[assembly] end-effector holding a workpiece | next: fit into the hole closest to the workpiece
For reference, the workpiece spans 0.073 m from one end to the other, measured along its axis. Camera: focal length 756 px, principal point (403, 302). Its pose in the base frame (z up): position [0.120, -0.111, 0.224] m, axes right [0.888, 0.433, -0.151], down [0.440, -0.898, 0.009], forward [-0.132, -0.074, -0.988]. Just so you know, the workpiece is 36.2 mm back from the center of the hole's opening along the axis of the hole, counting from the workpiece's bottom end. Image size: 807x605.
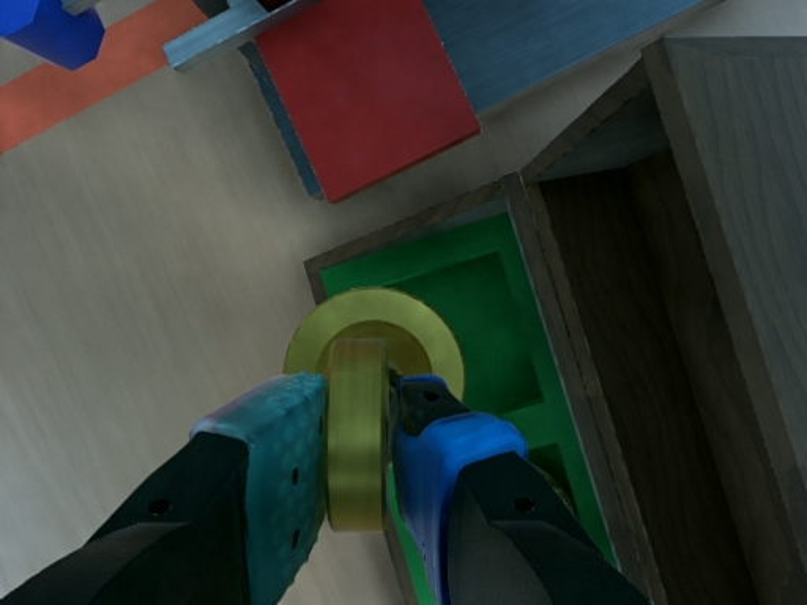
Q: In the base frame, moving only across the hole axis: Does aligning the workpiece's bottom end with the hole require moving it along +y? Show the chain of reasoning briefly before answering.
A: Move right ≈ 12.1 mm, along [0.90, 0.44, 0.00]
Move down in the image ≈ -3.8 mm, along [0.44, -0.90, 0.00]
y: 12.1 × 0.44 + -3.8 × -0.9 = 8.7 mm
So: Yes
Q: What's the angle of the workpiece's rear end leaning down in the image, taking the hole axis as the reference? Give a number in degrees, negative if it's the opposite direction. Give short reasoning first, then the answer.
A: Leading end at (375, 374)
50 mm back along its center line: (363, 420)
If it were straight, that would be at (316, 406)
The difference has a component of 13.6 px down in the image
At about 6.24 px/mm, that's 13.6 / 6.24 = 2.2 mm
Its rear end leans asin(2.2 / 50) = 3° that way, so its leading end points up in the image
So: 3
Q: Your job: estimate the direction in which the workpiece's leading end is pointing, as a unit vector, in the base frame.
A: [-0.16, -0.03, -0.99]
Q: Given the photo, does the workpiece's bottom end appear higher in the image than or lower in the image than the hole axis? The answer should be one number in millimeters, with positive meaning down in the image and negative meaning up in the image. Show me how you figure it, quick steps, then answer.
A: Leading end at (375, 374), hole at (444, 347)
Gap along the axis ≈ 36.2 mm
Pushed straight in, it lands at (400, 360)
Its miss has a component of 14.1 px down in the image
Scale that way ≈ 3.67 px/mm
Offset = 14.1 / 3.67 = 3.8 mm
So: 3.8
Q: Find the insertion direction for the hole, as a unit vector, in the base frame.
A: [0.00, 0.00, -1.00]
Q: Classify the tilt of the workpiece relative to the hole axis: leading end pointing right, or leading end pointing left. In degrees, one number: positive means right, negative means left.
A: -9
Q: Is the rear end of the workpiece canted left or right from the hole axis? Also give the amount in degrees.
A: 9° right
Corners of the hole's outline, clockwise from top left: (346, 294), (498, 246), (545, 402), (391, 445)
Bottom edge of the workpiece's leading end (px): (375, 462)
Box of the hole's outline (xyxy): [346, 246, 545, 445]
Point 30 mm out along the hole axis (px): (431, 356)
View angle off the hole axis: 7°
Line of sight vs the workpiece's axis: 9°
